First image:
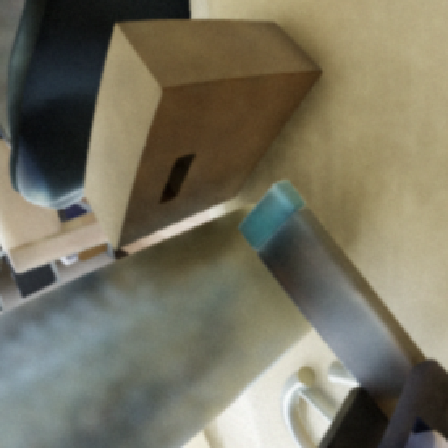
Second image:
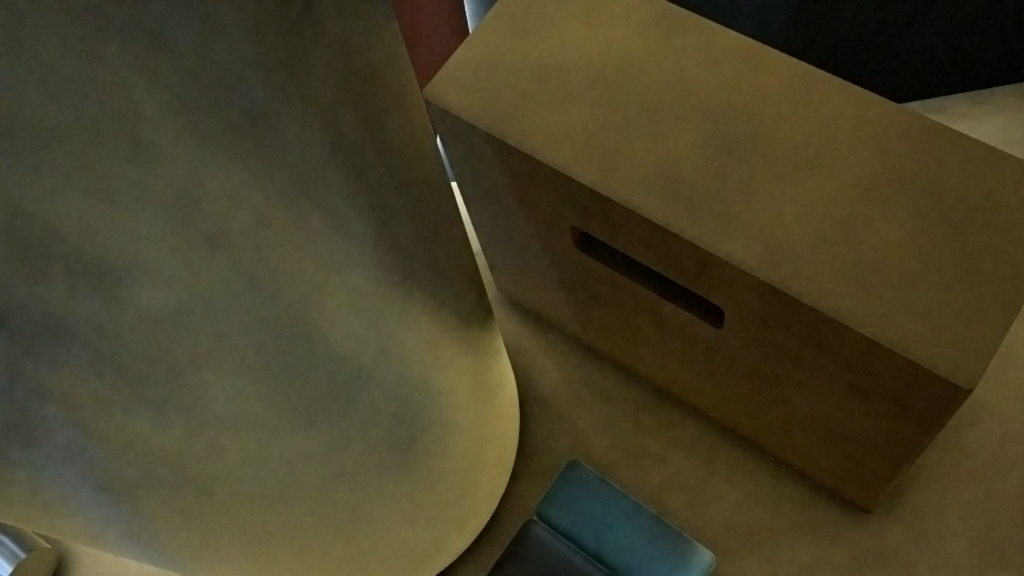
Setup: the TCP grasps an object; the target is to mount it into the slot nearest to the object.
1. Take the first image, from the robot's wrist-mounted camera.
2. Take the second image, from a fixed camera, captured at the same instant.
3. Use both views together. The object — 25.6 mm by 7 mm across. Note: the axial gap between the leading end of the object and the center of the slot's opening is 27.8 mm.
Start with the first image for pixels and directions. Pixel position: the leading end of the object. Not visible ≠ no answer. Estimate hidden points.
(260, 203)

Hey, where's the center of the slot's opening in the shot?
(176, 179)

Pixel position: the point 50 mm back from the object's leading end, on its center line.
(355, 327)

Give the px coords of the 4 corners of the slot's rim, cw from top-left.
(176, 158), (197, 152), (176, 197), (157, 205)

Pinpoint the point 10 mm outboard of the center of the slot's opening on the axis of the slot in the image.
(190, 201)

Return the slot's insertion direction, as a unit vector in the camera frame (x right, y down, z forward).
[-0.61, -0.78, 0.12]

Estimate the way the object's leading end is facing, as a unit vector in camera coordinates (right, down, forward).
[-0.61, -0.78, 0.11]

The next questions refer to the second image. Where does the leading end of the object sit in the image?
(643, 507)

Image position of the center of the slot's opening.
(645, 277)

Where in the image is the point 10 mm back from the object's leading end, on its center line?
(604, 563)

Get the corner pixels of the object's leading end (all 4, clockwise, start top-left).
(571, 452), (720, 556), (714, 562), (572, 461)

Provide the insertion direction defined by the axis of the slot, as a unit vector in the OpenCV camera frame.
[0.58, -0.77, 0.26]

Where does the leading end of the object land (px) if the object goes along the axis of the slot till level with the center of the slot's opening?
(741, 357)

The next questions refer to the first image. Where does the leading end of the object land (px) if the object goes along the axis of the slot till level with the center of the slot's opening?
(213, 141)

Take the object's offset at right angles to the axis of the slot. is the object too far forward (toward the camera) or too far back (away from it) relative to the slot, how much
too far forward, 7.2 mm

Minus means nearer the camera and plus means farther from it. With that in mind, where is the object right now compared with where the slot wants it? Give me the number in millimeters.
-7.2 mm

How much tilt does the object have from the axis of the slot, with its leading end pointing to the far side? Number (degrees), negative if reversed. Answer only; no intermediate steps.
-1

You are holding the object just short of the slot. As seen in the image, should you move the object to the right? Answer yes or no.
No

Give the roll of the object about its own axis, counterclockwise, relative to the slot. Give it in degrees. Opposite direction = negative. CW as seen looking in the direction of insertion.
-6

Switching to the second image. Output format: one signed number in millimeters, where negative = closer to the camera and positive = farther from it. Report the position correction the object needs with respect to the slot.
-6.5

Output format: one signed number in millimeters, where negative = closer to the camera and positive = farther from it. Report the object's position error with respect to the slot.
6.5
